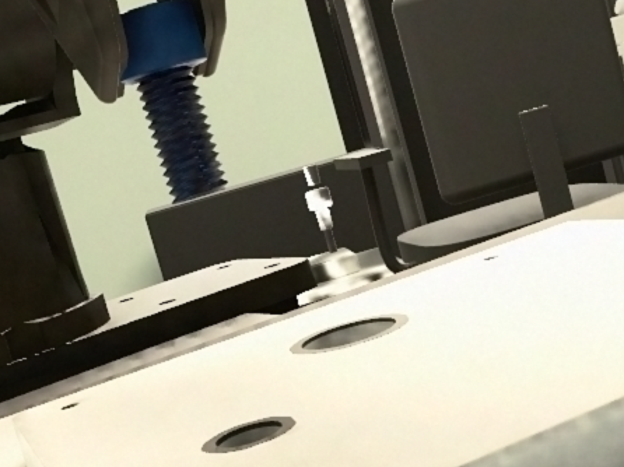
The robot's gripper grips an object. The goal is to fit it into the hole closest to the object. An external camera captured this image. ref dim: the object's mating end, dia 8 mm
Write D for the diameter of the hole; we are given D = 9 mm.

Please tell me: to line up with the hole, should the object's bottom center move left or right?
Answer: left
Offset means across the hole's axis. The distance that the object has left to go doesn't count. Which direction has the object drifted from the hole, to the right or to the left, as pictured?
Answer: It has drifted to the right.
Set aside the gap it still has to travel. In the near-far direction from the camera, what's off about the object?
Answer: It's too far from the camera.
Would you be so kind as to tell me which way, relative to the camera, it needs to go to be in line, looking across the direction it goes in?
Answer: Toward the camera
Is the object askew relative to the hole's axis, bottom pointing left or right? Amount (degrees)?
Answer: right, 1 degree
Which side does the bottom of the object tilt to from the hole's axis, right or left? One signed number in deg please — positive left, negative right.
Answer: -1
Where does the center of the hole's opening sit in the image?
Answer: [248, 434]
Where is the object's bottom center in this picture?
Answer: [201, 196]
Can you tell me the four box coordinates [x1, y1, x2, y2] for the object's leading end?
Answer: [171, 187, 229, 204]
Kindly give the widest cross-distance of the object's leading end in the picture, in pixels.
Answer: 61 px
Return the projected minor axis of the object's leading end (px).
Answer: 2 px
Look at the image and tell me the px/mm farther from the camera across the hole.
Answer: 2.0
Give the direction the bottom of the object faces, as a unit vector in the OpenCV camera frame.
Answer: [0.28, 0.95, 0.11]
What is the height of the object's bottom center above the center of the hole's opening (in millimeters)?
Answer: 31.6 mm
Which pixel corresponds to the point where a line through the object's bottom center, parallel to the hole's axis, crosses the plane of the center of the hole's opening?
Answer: [265, 415]
